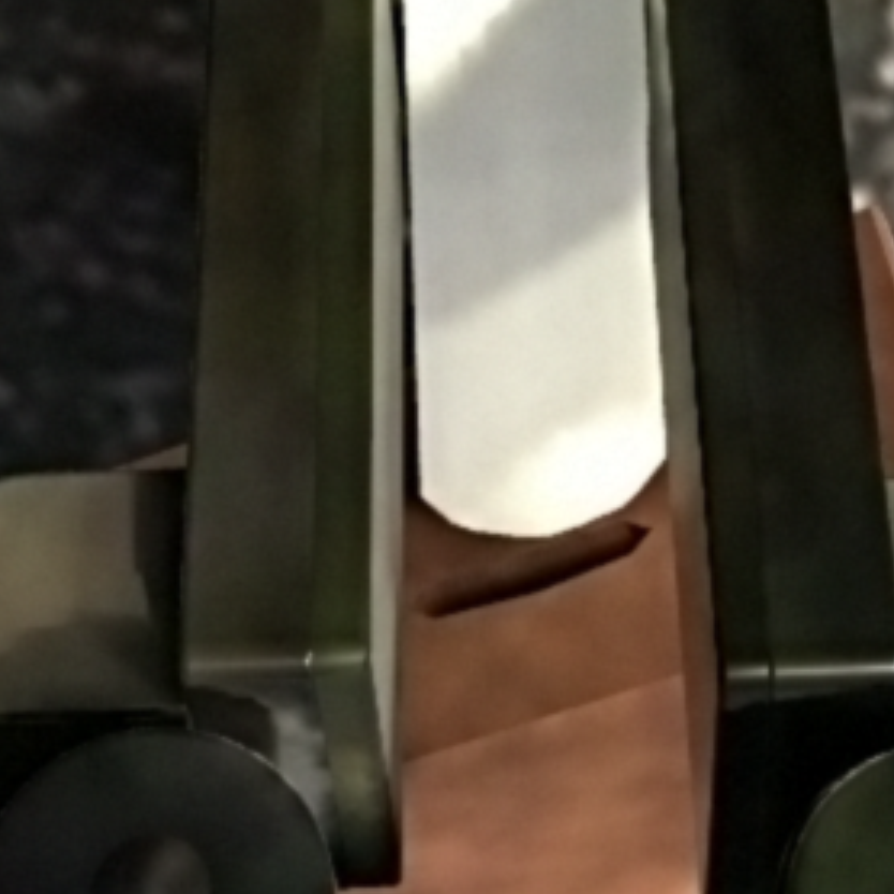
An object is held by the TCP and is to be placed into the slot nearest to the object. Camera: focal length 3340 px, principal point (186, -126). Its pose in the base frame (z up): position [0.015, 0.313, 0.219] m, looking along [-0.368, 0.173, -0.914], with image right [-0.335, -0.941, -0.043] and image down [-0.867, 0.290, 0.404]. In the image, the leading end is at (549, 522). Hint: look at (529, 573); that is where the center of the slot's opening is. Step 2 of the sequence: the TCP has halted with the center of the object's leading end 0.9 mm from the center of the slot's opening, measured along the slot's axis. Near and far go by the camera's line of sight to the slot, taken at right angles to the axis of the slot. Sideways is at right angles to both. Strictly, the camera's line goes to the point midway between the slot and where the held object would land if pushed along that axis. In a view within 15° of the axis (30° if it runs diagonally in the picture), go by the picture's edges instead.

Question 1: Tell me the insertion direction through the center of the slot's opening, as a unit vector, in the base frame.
[-0.93, -0.07, -0.36]
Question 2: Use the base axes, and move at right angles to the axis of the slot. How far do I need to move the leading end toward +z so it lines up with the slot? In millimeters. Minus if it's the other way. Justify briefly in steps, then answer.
Move to the right ≈ -2.4 mm, along [0.18, -0.95, -0.27]
Move away from the viewer ≈ -1.4 mm, along [0.33, 0.31, -0.89]
z: -2.4 × -0.27 + -1.4 × -0.89 = 1.9 mm
So: 1.9
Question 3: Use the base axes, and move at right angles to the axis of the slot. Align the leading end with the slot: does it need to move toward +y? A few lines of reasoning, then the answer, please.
Move to the right ≈ -2.4 mm, along [0.18, -0.95, -0.27]
Move away from the viewer ≈ -1.4 mm, along [0.33, 0.31, -0.89]
y: -2.4 × -0.95 + -1.4 × 0.31 = 1.8 mm
So: yes
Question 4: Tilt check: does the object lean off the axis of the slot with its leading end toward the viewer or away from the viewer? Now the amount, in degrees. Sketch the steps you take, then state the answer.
Leading end at (549, 522)
30 mm back along its center line: (522, 228)
If it were straight, that would be at (350, 204)
The difference has a component of 95.2 px toward the viewer
At about 15.91 px/mm, that's 95.2 / 15.91 = 6.0 mm
Its back end leans asin(6.0 / 30) = 12° that way, so its leading end points away from the viewer
So: 12° away
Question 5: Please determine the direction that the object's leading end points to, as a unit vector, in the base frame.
[-0.86, 0.19, -0.47]
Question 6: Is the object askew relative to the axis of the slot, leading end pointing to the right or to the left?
left
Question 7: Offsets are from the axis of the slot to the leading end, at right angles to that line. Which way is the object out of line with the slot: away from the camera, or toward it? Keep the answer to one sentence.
It is out of line away from the camera.
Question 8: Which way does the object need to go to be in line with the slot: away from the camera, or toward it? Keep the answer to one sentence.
It needs to go toward the camera.
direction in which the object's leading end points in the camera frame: [0.13, 0.61, 0.78]
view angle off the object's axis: 27°
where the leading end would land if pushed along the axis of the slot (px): (554, 530)
